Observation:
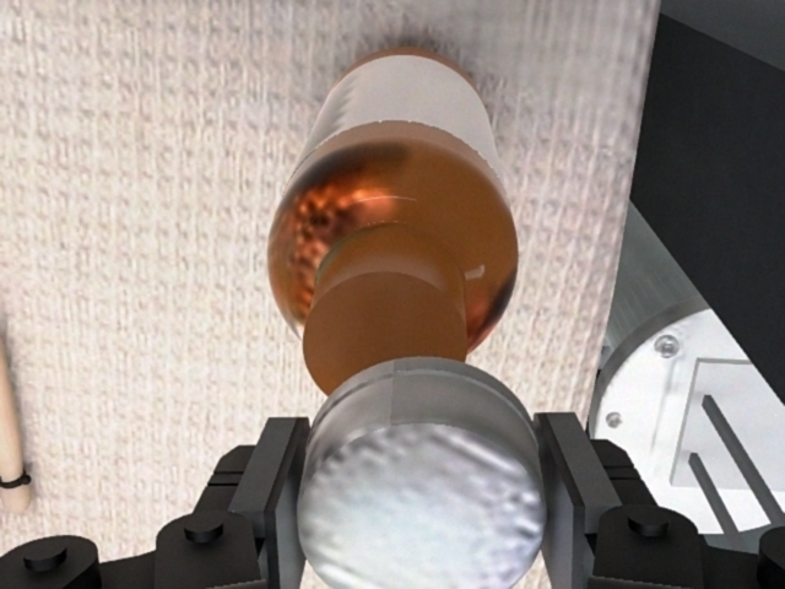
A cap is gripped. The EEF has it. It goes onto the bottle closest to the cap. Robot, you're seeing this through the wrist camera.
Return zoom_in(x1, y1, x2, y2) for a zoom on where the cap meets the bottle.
zoom_in(180, 189, 580, 589)
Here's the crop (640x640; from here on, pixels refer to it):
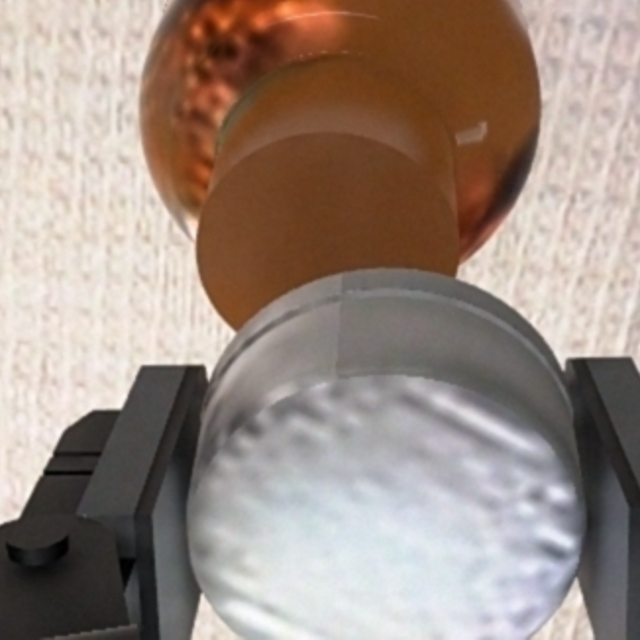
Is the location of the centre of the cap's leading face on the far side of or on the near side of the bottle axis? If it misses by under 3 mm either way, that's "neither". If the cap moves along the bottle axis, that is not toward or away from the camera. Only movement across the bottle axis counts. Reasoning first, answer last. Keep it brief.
Leading end at [387, 429], bottle at [327, 253]
Gap along the axis ≈ 30.7 mm
Pushed straight on, it lands at [381, 290]
Its miss has a component of 37.3 px to the far side
Scale that way ≈ 6.78 px/mm
Offset = 37.3 / 6.78 = 5.5 mm
=> far side
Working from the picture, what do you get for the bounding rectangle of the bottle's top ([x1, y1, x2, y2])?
[194, 131, 460, 365]
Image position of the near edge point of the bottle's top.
[325, 130]
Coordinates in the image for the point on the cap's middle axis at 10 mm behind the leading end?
[388, 485]
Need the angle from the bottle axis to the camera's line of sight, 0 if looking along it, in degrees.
28
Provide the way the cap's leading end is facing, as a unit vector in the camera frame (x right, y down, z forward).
[0.01, -0.41, 0.91]
